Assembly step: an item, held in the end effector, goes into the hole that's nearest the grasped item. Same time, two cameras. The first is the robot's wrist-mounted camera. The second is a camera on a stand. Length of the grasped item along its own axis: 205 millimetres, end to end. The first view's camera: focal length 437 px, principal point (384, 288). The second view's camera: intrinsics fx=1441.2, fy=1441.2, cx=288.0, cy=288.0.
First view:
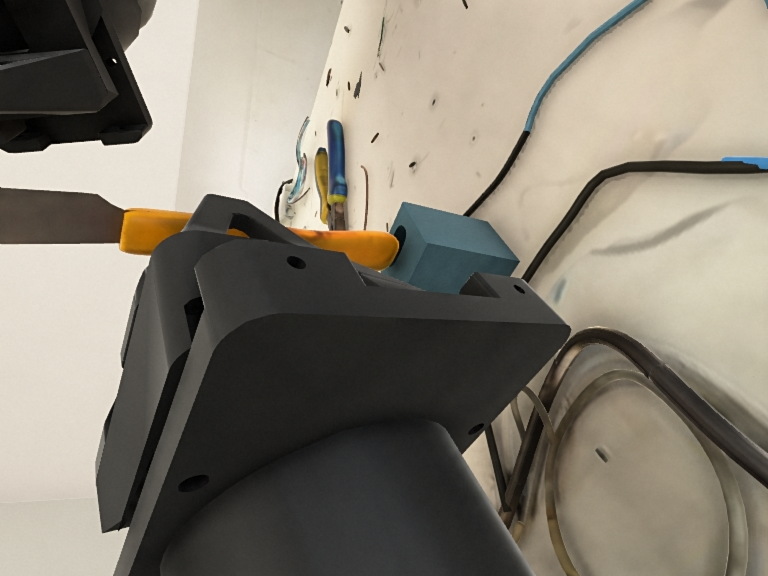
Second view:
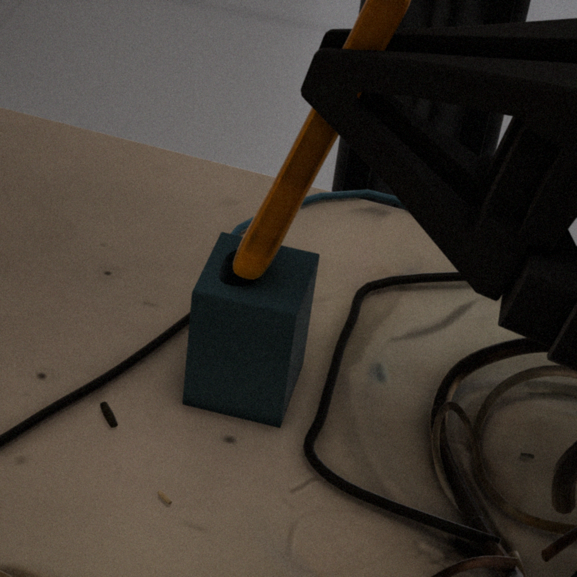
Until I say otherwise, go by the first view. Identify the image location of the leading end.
(391, 253)
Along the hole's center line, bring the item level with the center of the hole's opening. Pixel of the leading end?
(394, 253)
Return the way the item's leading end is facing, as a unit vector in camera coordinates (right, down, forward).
[0.75, 0.00, 0.67]
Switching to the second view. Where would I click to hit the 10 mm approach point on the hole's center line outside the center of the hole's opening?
(244, 241)
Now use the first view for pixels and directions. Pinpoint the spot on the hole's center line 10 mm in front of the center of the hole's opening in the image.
(374, 242)
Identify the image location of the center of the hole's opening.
(395, 246)
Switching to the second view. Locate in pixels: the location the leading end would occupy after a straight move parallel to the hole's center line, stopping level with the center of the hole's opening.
(245, 273)
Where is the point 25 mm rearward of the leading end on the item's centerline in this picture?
(279, 207)
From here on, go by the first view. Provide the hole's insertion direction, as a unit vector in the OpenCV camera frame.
[0.90, 0.13, 0.42]
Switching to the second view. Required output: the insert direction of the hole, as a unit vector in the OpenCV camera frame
[-0.11, 0.79, 0.60]
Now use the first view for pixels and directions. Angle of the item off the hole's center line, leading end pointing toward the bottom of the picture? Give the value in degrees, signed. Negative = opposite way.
-4.2
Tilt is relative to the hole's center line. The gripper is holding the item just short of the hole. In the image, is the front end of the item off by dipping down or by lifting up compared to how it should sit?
up
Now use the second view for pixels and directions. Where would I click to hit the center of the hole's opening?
(241, 267)
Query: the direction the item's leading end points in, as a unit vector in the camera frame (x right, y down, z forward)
[-0.41, 0.74, 0.54]
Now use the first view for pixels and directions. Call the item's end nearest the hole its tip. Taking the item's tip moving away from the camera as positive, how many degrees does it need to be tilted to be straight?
-17.8°
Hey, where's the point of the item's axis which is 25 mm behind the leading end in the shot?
(345, 249)
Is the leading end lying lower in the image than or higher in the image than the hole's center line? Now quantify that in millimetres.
3.2 mm lower
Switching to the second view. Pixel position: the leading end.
(245, 270)
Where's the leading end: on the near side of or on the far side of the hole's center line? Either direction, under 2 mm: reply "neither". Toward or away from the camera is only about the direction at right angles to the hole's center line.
Near side
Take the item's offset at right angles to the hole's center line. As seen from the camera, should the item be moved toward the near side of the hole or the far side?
far
